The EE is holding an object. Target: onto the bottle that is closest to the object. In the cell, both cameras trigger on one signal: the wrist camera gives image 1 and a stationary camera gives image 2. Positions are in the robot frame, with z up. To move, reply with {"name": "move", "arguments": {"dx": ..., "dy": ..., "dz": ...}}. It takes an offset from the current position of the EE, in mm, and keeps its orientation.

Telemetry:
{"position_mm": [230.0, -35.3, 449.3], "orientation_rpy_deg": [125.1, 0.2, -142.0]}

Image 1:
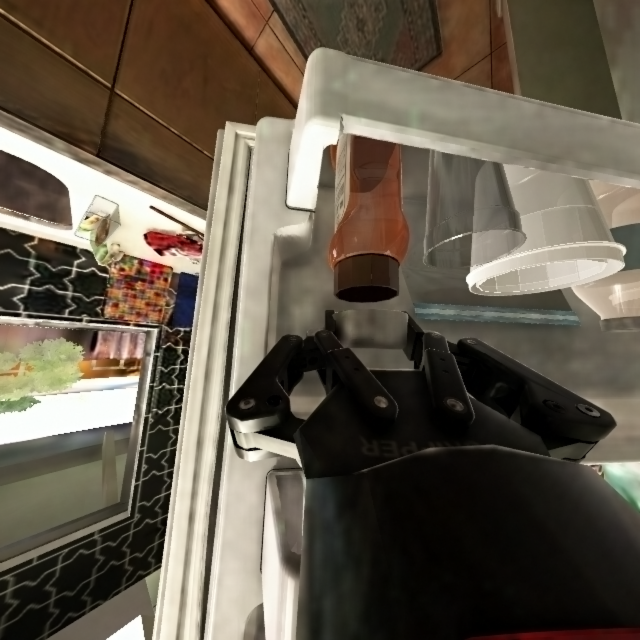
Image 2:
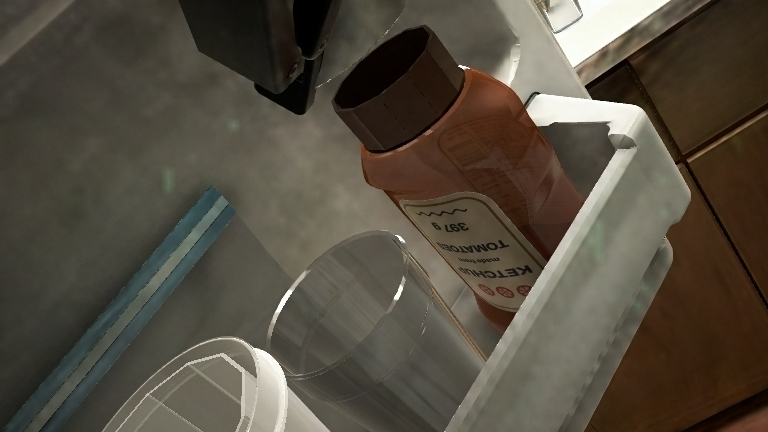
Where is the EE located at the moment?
[230.0, -35.3, 449.3]
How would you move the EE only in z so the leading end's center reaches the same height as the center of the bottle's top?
{"name": "move", "arguments": {"dx": 0.0, "dy": 0.0, "dz": -15.1}}
